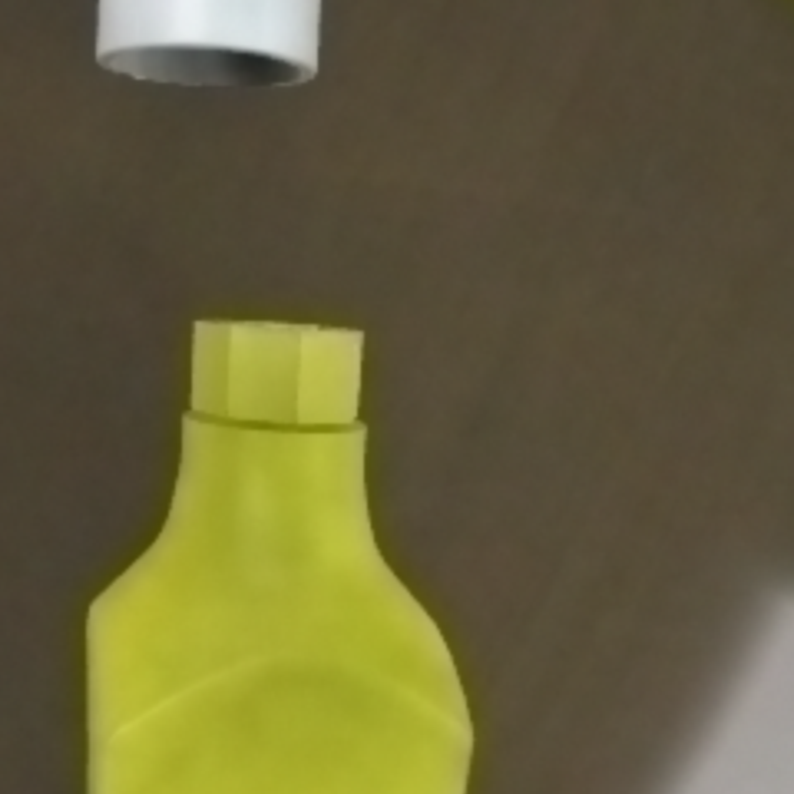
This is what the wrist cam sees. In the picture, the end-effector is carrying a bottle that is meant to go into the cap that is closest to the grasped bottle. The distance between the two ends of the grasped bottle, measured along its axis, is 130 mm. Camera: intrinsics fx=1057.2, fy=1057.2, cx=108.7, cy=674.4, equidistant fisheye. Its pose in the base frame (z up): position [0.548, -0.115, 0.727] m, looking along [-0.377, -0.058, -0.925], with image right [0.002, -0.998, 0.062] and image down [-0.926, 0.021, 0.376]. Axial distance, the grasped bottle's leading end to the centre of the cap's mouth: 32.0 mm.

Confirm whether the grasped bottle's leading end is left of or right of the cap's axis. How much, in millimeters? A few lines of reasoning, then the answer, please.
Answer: Leading end at [280, 324], cap at [206, 67]
Gap along the axis ≈ 32.0 mm
Pushed straight in, it lands at [291, 77]
Its miss has a component of 85.3 px right
Scale that way ≈ 8.19 px/mm
Offset = 85.3 / 8.19 = 10.4 mm
So: 10.4 mm right

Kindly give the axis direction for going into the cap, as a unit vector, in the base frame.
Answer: [1.00, -0.03, 0.00]

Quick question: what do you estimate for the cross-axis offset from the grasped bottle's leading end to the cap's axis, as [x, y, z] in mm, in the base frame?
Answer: [0.3, 10.9, 1.7]

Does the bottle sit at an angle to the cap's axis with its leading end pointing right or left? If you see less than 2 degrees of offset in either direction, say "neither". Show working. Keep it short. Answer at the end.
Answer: Leading end at [280, 324]
50 mm back along its center line: [258, 691]
If it were straight, that would be at [253, 691]
The difference has a component of 5.5 px right
At about 7.18 px/mm, that's 5.5 / 7.18 = 0.8 mm
Its back end leans asin(0.8 / 50) = 1° that way, so its leading end points left
So: neither

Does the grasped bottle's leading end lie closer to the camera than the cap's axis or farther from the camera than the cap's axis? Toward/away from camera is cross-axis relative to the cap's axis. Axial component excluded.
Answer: Farther

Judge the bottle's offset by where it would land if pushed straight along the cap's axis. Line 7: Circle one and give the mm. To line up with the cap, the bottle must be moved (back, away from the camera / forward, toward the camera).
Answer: Forward, toward the camera, 3.7 mm

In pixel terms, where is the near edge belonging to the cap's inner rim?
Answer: [203, 47]

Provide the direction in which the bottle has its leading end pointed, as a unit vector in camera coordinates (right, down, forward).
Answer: [0.02, -0.93, -0.37]

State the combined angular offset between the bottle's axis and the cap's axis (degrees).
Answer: 1
